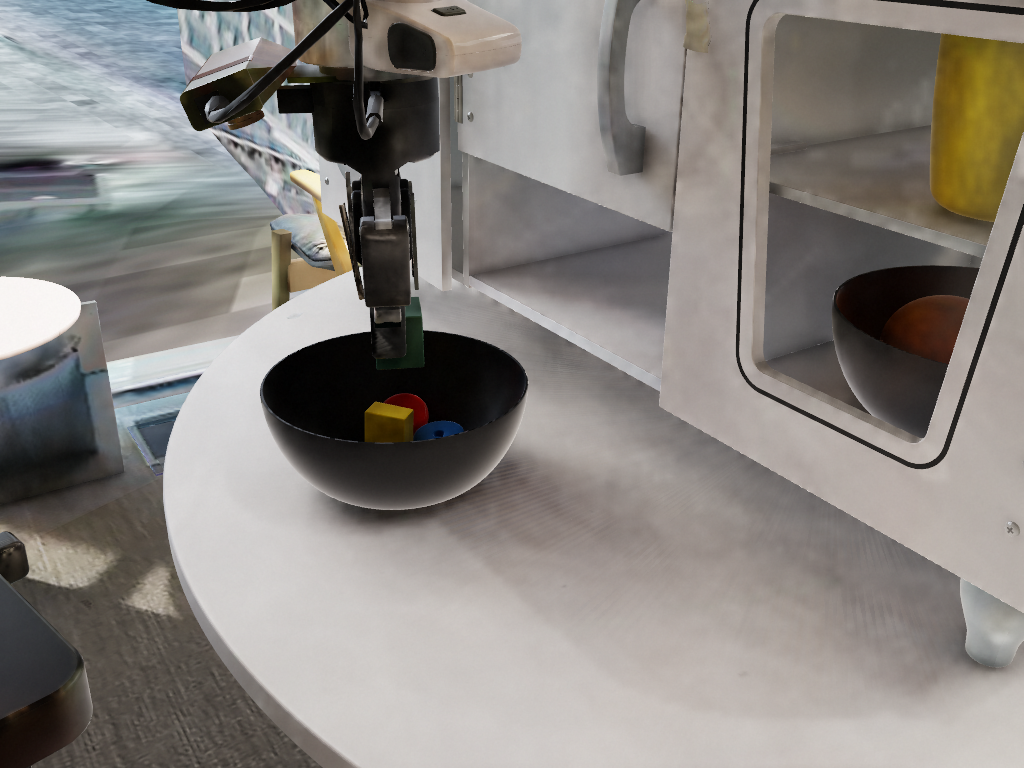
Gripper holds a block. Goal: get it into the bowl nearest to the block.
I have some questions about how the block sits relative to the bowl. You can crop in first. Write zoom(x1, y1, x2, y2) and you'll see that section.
zoom(210, 110, 710, 610)
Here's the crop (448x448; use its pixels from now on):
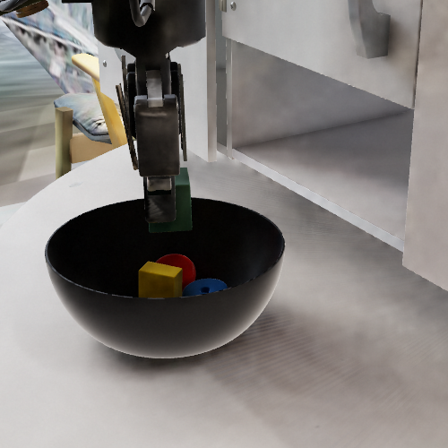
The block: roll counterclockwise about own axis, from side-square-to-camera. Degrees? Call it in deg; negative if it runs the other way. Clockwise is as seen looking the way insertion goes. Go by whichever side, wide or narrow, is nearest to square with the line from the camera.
1
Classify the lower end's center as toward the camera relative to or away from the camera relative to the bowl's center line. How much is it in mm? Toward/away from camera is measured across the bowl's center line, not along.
Away, 22.2 mm
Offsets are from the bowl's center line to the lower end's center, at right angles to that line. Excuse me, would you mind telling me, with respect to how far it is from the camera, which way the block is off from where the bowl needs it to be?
Too far from the camera
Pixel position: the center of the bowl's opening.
(166, 242)
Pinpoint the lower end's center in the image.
(169, 222)
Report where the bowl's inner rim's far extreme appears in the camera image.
(164, 197)
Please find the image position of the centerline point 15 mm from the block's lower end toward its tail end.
(168, 203)
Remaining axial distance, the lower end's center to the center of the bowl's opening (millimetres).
5.8 mm
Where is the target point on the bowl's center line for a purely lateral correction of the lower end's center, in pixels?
(166, 234)
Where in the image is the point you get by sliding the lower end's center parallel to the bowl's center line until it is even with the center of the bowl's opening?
(170, 229)
